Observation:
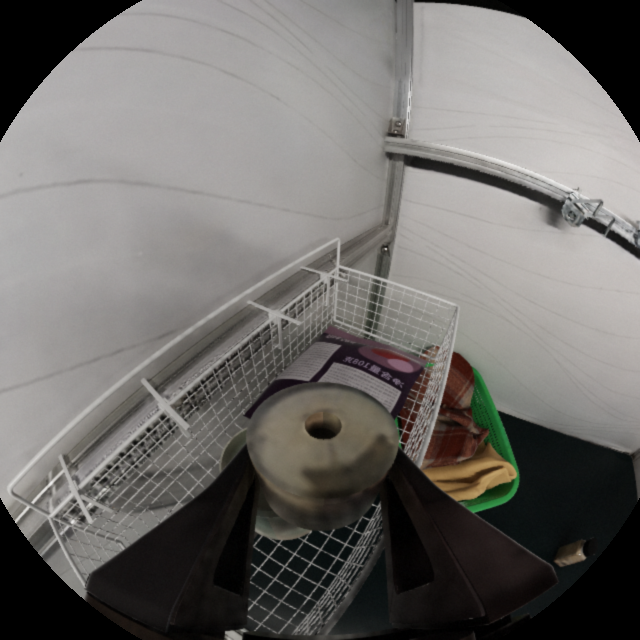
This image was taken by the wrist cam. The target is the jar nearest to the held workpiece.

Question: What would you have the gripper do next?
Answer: Swing the held workpiece's top 3° left and 11° towards the camera, pivoting on its leading end. Move the held workpiece 22.2 mm left and 13.2 mm away from the camera. Then push it straight on.
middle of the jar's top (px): [266, 464]
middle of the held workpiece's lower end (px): [320, 477]
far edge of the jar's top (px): [260, 422]
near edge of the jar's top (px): [274, 511]
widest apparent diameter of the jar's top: 97 px
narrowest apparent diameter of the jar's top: 88 px
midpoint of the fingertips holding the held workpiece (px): [321, 452]
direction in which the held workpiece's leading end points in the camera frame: [-0.02, 0.90, 0.43]
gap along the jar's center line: 5.9 mm
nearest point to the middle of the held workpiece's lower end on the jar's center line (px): [264, 459]
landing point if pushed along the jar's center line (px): [320, 481]
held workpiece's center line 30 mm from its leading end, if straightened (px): [323, 451]
